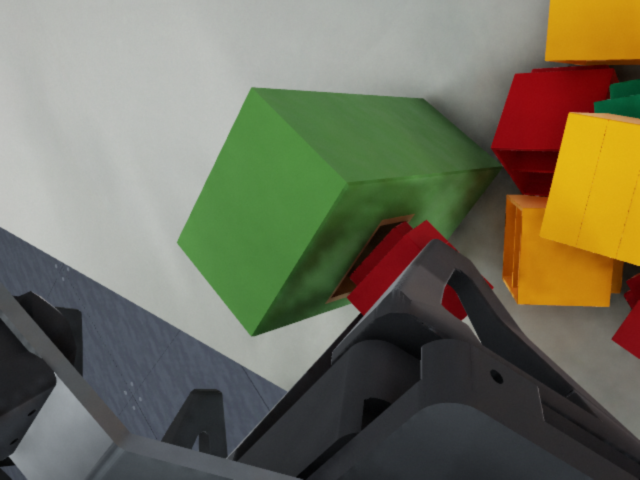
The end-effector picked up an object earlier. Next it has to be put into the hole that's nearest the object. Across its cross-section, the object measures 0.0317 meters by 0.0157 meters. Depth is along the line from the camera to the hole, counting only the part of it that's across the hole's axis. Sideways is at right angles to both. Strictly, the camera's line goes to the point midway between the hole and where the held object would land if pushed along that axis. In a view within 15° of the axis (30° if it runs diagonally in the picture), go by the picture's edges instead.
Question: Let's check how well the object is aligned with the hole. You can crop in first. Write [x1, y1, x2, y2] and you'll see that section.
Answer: [240, 110, 460, 330]
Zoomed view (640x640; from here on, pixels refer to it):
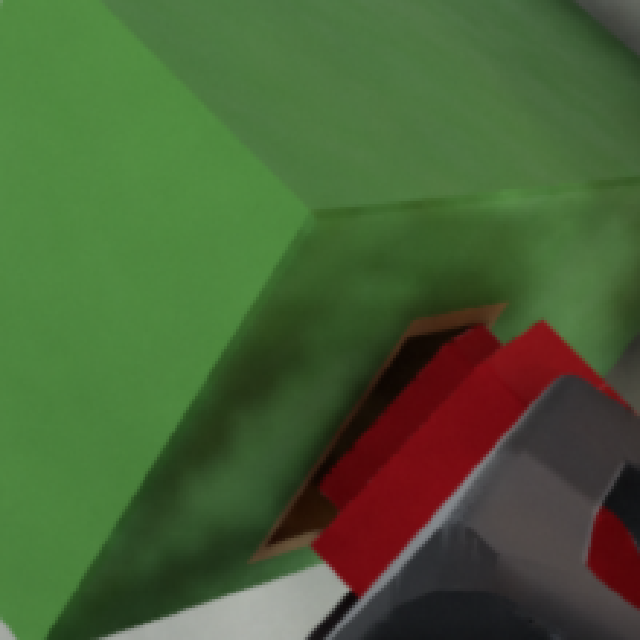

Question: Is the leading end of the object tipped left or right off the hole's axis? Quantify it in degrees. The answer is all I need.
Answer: 0°

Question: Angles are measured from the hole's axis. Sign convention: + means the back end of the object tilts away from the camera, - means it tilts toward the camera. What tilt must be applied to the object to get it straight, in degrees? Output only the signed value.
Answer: -14

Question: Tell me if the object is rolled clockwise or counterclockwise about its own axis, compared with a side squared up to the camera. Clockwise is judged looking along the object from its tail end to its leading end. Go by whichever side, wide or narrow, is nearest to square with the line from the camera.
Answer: counterclockwise

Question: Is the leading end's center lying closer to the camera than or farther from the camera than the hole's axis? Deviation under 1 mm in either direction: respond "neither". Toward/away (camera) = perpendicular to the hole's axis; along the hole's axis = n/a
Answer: closer

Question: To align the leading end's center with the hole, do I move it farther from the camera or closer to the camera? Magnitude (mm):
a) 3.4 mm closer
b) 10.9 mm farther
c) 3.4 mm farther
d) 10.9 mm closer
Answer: b

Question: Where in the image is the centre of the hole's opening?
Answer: (376,434)

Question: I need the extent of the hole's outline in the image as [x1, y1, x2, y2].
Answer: [264, 320, 490, 546]

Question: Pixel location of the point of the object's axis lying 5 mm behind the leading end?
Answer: (428,437)

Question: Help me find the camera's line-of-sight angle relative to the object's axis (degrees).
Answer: 84

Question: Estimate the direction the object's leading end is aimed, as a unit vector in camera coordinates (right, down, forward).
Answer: [-0.68, -0.71, 0.17]

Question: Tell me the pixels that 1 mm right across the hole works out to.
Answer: 8.8

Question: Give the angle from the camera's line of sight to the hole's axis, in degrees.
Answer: 70

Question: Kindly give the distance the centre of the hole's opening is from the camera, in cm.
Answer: 21.9 cm

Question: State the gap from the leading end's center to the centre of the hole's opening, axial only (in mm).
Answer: 2.9

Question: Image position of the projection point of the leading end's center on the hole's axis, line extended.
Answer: (393,452)

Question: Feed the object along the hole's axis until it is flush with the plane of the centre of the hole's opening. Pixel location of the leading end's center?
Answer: (378,386)
